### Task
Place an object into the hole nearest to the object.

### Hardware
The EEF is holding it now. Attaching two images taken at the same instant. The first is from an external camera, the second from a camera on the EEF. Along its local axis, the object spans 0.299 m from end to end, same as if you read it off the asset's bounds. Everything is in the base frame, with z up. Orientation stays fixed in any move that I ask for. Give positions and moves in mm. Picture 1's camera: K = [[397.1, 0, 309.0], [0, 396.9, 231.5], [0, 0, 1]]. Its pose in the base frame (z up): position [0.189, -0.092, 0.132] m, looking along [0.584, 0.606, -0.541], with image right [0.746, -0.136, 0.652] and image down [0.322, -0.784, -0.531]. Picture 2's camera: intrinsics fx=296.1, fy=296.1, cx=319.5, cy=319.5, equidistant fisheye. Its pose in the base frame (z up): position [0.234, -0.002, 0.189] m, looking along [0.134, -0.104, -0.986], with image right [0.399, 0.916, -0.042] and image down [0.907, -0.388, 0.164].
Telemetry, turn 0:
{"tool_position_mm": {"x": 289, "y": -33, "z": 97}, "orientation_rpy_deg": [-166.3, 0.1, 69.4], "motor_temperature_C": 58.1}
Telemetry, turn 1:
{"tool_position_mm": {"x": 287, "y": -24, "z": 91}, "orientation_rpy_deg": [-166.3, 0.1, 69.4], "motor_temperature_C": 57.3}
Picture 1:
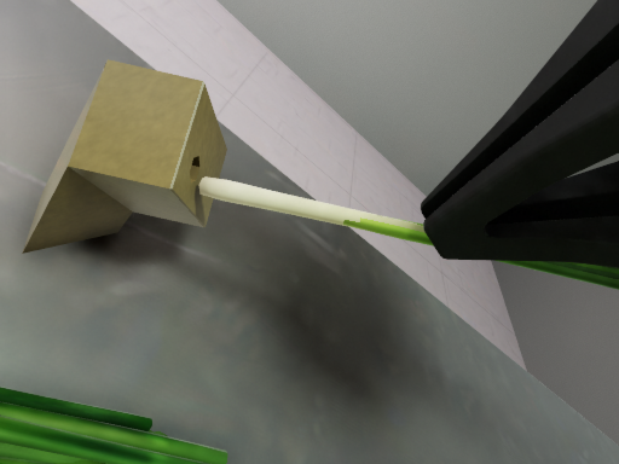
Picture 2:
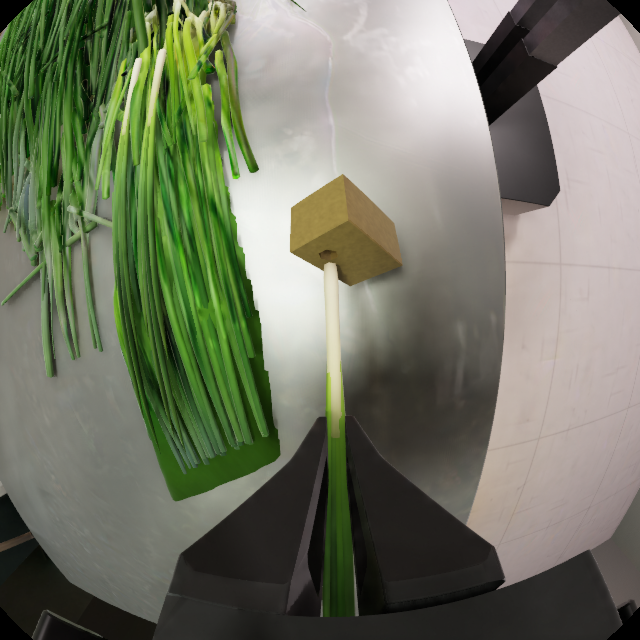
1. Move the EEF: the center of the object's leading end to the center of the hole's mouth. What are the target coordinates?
{"x": 283, "y": -23, "z": 95}
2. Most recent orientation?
[-166.3, 0.1, 69.4]
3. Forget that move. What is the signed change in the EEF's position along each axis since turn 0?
{"x": -2, "y": 9, "z": -6}
